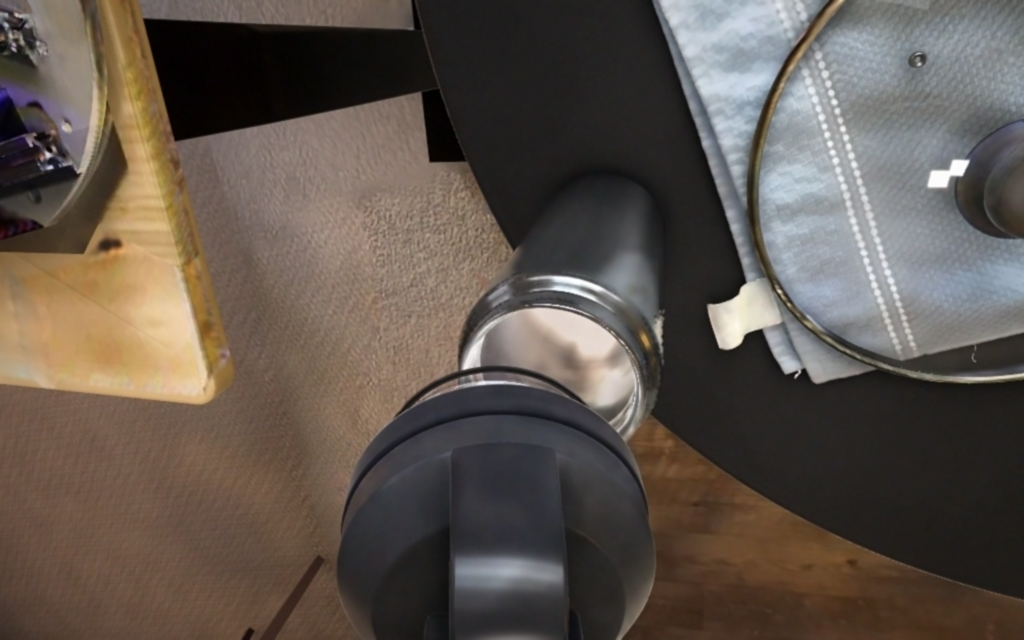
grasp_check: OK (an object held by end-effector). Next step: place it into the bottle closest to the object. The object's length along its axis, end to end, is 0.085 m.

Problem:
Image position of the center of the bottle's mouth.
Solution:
(548, 391)

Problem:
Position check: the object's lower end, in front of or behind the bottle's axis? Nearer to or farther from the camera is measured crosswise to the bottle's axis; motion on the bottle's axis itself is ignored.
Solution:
in front

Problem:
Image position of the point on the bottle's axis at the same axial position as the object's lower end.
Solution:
(515, 489)

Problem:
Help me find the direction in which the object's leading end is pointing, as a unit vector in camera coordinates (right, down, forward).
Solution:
[-0.05, -0.38, 0.92]

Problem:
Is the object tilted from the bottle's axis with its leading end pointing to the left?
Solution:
yes

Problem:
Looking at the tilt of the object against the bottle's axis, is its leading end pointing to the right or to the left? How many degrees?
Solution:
left, 14 deg

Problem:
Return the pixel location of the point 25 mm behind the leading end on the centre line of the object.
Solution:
(496, 520)

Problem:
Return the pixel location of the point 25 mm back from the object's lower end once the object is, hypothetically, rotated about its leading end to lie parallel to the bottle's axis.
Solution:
(471, 520)

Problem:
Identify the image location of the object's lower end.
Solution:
(494, 463)

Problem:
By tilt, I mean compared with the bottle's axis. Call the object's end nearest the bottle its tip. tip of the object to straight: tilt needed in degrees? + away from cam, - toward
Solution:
-6°

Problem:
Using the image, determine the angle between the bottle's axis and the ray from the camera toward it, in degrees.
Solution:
32 deg

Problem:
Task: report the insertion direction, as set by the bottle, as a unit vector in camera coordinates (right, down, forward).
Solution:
[0.22, -0.40, 0.89]

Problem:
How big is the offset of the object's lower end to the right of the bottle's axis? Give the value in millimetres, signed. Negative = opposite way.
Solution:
-9

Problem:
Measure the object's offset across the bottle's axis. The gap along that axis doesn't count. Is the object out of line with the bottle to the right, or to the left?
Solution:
left

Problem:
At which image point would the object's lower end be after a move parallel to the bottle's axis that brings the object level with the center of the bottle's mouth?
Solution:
(532, 370)
